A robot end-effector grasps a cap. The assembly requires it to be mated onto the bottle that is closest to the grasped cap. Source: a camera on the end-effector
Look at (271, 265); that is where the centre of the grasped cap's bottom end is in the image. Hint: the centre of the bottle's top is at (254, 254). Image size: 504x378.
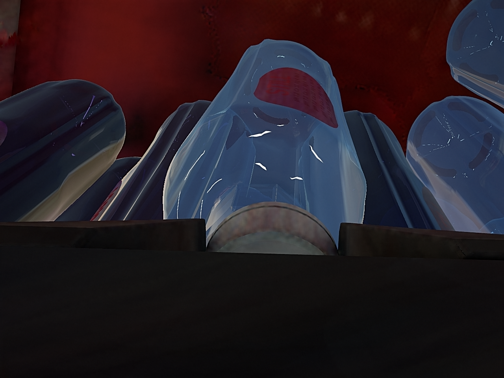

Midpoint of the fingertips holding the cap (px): (271, 247)
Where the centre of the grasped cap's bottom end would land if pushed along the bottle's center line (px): (272, 261)
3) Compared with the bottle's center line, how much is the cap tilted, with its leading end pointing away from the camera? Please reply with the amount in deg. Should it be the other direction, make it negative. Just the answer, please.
4
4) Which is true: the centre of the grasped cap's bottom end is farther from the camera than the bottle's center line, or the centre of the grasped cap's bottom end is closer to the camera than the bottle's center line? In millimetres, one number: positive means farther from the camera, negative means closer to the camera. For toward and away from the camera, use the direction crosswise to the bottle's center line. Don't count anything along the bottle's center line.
1
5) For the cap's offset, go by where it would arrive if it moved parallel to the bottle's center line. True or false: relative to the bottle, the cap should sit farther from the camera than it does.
False
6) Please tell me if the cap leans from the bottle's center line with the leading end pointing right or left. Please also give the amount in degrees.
1° left
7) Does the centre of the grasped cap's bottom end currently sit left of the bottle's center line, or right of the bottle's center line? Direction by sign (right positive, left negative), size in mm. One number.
4
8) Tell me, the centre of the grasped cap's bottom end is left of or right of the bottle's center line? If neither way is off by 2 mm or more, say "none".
Right
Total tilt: 5°
